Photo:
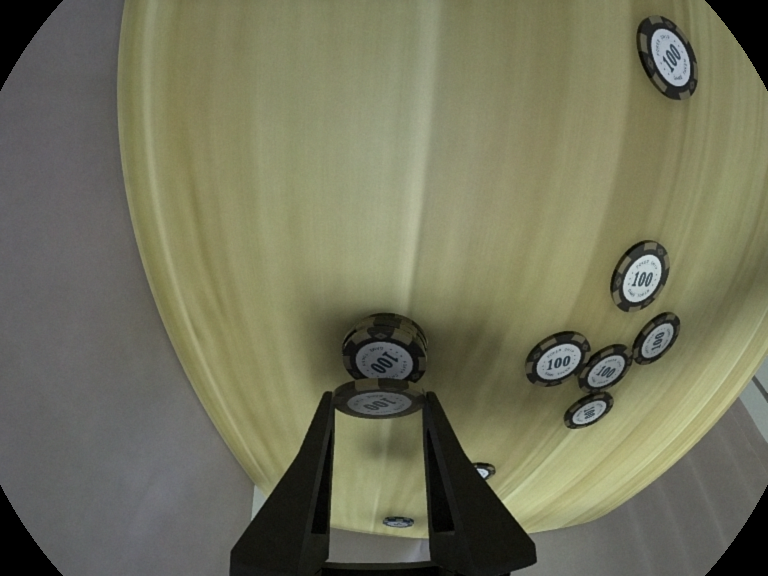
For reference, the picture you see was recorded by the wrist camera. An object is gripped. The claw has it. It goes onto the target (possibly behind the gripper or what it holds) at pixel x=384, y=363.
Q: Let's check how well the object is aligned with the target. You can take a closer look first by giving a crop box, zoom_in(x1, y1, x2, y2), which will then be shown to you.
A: zoom_in(330, 310, 490, 470)
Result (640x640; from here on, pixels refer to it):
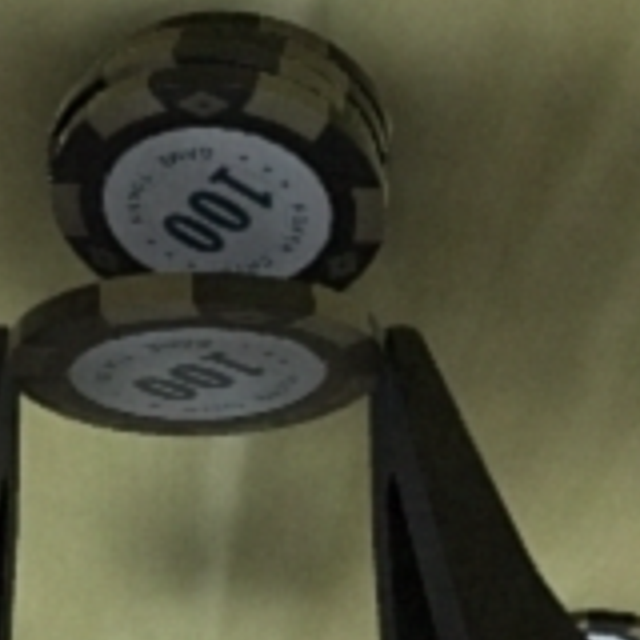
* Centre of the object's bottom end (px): (196, 351)
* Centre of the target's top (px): (216, 215)
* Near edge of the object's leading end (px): (219, 269)
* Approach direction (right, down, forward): [0.11, -0.51, 0.86]
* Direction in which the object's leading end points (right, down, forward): [-0.02, -0.72, 0.69]
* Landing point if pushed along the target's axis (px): (216, 225)
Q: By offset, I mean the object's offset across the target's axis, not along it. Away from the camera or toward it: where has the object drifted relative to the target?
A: Away from it
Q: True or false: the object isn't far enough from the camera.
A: False
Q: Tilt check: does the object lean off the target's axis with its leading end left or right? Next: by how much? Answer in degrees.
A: Left, 9 degrees
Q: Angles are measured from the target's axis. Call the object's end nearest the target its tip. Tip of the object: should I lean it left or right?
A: Right.
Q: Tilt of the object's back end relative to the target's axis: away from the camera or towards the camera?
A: Away
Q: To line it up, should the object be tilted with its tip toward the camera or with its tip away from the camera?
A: Tilt it 15° with its tip away from the camera.
